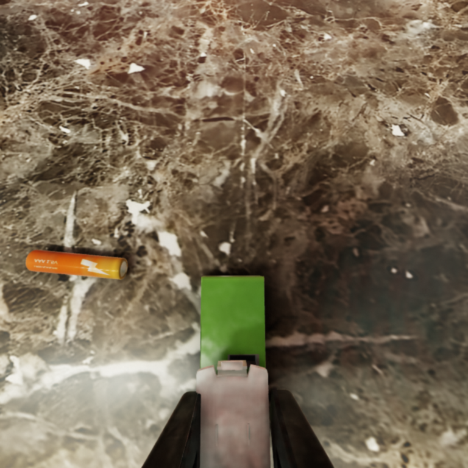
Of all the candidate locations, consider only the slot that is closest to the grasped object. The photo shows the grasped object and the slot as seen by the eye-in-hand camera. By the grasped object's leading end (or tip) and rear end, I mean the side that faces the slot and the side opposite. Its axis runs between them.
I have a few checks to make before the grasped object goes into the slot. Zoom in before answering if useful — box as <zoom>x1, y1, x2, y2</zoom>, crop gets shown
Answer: <zoom>180, 310, 280, 410</zoom>
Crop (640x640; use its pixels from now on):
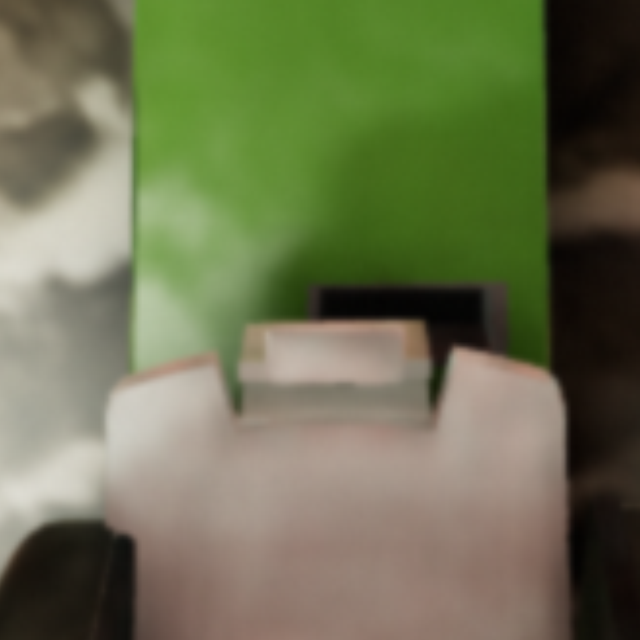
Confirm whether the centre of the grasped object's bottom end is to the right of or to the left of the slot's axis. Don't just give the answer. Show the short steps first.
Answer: Leading end at (335, 333), slot at (407, 324)
Gap along the axis ≈ 11.0 mm
Pushed straight in, it lands at (331, 270)
Its miss has a component of 69.1 px to the left
Scale that way ≈ 15.04 px/mm
Offset = 69.1 / 15.04 = 4.6 mm
Answer: left
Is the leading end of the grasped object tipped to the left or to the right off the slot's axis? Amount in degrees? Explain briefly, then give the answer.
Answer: Leading end at (335, 333)
10 mm back along its center line: (335, 401)
If it were straight, that would be at (339, 403)
The difference has a component of 4.0 px to the left
At about 18.66 px/mm, that's 4.0 / 18.66 = 0.2 mm
Its rear end leans asin(0.2 / 10) = 1° that way, so its leading end points to the right
Answer: right, 1°
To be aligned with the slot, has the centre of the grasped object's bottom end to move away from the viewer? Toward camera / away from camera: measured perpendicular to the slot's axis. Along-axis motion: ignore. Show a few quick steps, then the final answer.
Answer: Leading end at (335, 333), slot at (407, 324)
Gap along the axis ≈ 11.0 mm
Pushed straight in, it lands at (331, 270)
Its miss has a component of 64.0 px toward the viewer
Scale that way ≈ 15.8 px/mm
Offset = 64.0 / 15.8 = 4.1 mm
Answer: yes
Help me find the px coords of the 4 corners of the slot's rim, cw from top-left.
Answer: (321, 290), (492, 288), (493, 358), (321, 360)
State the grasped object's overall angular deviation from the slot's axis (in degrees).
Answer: 1°
